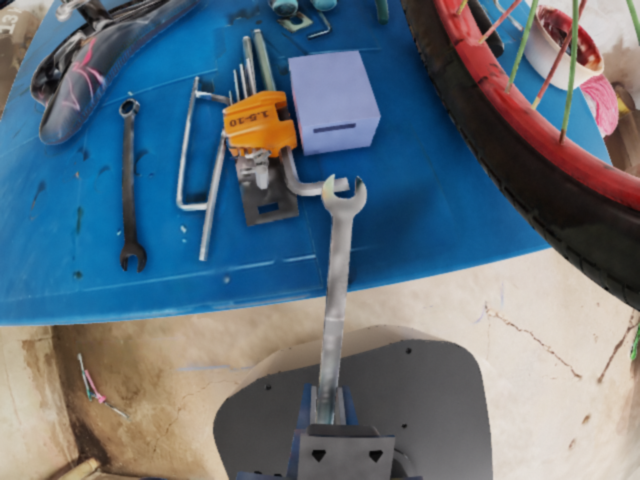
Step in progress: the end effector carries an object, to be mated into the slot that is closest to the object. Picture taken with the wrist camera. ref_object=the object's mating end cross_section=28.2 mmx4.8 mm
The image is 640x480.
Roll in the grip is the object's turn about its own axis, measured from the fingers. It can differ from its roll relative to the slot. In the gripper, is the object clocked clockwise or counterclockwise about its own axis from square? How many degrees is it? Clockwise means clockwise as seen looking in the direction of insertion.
1° clockwise
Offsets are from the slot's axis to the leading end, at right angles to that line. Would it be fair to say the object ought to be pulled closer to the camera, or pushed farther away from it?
pushed
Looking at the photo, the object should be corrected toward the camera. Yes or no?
No
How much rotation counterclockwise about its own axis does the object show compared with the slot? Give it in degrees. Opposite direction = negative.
-1
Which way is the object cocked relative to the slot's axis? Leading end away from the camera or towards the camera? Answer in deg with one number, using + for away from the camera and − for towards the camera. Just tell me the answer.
-3
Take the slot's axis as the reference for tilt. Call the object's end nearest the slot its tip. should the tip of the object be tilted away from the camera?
yes
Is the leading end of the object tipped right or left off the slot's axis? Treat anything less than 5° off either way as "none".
right
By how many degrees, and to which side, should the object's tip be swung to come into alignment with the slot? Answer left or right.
16 degrees, left
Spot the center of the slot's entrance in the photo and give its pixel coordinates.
(334, 128)
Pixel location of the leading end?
(345, 175)
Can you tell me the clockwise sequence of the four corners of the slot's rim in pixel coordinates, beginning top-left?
(312, 129), (356, 123), (355, 127), (313, 133)
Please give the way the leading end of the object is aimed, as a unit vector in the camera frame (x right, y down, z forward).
[0.08, -0.99, 0.08]
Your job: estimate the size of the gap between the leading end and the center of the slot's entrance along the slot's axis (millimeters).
36.4
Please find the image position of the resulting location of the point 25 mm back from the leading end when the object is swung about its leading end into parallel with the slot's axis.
(353, 213)
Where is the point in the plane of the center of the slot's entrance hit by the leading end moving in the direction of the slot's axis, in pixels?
(333, 126)
